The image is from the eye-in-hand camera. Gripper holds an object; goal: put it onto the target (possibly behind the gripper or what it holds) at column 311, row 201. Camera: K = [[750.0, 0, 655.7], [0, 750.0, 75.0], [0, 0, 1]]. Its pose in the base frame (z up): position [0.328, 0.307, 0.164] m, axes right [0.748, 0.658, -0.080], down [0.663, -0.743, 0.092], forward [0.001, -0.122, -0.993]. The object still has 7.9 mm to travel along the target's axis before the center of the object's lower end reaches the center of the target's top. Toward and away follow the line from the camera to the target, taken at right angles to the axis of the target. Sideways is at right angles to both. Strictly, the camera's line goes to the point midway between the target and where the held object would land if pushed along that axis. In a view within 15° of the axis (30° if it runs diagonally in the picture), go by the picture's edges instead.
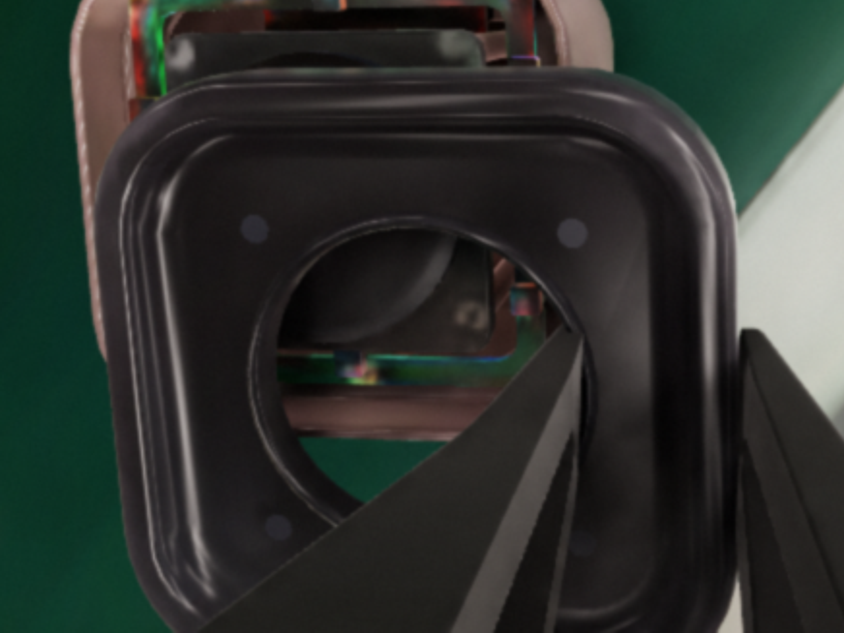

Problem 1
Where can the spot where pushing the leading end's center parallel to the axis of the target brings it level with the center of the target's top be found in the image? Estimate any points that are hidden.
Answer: (450, 346)
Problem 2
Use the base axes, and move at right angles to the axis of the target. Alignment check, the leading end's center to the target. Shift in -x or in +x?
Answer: -x
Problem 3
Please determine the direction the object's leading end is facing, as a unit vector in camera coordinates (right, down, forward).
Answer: [0.09, -0.11, 0.99]
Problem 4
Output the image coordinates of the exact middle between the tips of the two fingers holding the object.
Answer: (662, 356)
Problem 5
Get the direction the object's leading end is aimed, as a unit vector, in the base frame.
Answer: [-0.01, 0.02, -1.00]
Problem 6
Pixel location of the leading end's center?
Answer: (431, 370)
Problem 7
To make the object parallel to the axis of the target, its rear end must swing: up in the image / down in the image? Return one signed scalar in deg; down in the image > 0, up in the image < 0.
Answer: -0.6
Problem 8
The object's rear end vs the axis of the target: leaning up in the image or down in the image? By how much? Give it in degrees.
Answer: Down, 0.6°
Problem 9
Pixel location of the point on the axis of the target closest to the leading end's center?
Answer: (282, 215)
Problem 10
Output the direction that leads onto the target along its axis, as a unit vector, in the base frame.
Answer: [0.00, 0.00, -1.00]
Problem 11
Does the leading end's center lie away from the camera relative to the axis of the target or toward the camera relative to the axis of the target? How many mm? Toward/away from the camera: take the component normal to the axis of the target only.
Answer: Toward, 2.7 mm
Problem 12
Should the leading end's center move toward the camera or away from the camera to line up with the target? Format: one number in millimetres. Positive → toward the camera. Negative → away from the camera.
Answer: -2.7
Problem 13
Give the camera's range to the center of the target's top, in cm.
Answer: 13.1 cm
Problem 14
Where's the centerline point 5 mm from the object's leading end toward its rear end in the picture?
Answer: (417, 388)
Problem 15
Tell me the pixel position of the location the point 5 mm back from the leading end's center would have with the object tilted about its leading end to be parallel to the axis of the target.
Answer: (418, 387)
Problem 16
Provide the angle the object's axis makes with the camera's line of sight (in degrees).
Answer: 34.7°
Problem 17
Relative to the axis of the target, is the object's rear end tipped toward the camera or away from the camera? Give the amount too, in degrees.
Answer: Away, 1.3°
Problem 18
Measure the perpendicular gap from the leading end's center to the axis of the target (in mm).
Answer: 31.4 mm
